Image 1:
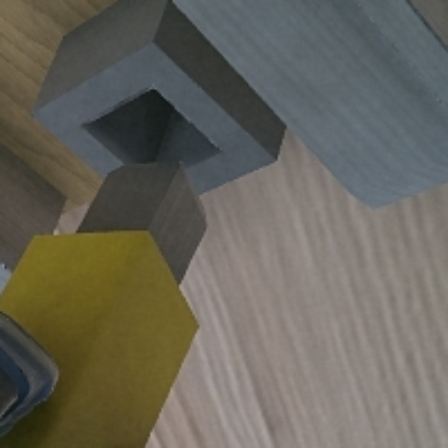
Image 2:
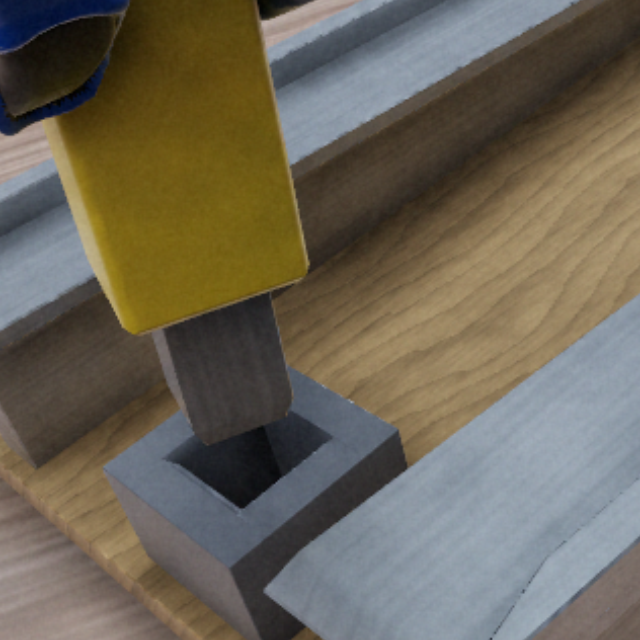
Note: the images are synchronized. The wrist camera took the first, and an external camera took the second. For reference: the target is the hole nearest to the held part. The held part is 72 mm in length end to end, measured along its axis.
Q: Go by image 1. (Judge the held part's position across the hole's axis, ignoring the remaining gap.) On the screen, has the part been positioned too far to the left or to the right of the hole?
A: It has been positioned too far to the right.

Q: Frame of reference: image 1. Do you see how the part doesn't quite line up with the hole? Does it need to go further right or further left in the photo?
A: It needs to go further left.

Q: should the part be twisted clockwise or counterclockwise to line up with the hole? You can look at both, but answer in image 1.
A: counterclockwise

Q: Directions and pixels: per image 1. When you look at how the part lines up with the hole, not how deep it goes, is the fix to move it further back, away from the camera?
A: Yes

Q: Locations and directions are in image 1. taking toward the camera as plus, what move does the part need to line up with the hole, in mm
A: -3 mm

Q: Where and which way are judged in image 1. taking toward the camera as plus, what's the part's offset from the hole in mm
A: +3 mm

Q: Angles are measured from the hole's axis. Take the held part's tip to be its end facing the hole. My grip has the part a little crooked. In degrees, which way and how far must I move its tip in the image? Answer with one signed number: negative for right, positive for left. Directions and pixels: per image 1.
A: 7°

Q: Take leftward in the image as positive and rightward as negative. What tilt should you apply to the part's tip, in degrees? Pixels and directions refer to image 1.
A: 7°

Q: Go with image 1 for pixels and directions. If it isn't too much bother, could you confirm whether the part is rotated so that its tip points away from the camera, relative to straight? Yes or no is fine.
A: Yes
